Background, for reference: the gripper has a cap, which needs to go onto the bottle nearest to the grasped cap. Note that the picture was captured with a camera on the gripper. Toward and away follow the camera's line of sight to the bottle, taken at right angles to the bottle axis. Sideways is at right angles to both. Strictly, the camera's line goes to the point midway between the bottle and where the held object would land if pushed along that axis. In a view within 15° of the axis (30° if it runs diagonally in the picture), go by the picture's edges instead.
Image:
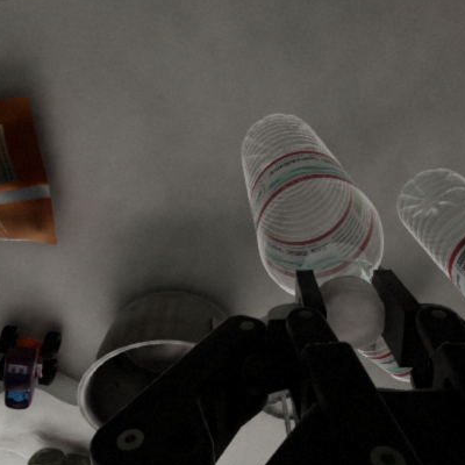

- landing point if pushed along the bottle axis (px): (336, 286)
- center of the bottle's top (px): (339, 285)
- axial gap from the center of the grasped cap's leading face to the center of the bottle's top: 12.7 mm
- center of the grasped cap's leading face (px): (345, 306)
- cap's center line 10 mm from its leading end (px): (350, 319)
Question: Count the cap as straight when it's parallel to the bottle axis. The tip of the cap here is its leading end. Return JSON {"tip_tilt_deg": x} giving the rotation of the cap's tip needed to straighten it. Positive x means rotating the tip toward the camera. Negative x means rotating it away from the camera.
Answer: {"tip_tilt_deg": 15}
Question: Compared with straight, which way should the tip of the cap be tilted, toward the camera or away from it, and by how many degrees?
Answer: Toward the camera, 15°
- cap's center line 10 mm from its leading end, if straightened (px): (353, 324)
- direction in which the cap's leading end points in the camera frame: [0.04, -0.30, 0.95]
